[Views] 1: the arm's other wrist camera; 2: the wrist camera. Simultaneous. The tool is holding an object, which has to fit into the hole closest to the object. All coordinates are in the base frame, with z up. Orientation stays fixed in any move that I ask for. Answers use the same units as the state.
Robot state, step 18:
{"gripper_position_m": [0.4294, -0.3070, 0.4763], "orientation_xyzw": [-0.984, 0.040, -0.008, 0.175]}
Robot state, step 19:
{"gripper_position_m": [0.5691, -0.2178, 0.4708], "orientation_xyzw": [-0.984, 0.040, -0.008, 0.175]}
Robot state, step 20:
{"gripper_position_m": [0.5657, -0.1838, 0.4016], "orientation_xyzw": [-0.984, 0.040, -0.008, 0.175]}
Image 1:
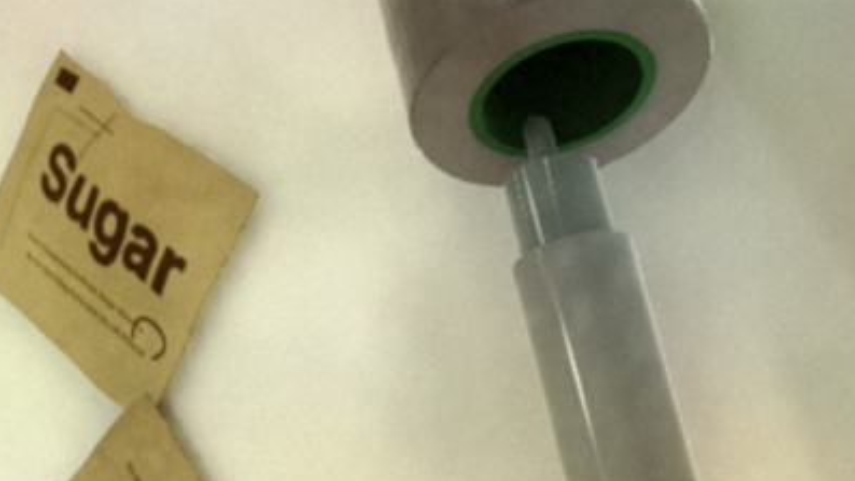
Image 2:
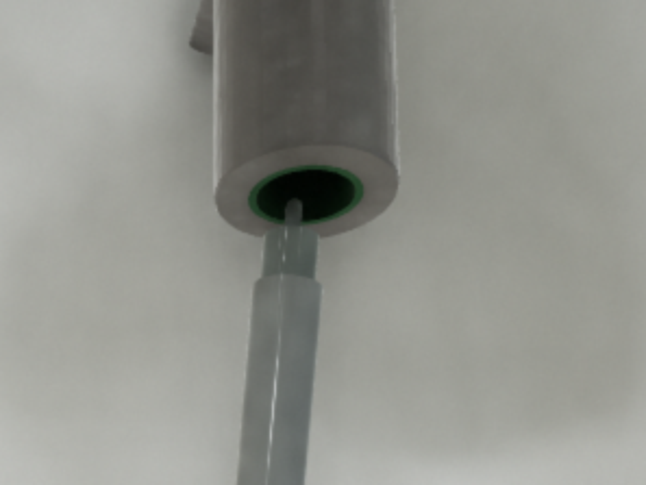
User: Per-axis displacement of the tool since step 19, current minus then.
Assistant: [-0.0034, 0.0340, -0.0692]
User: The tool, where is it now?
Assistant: [0.5657, -0.1838, 0.4016]
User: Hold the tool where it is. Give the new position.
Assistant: [0.5657, -0.1838, 0.4016]
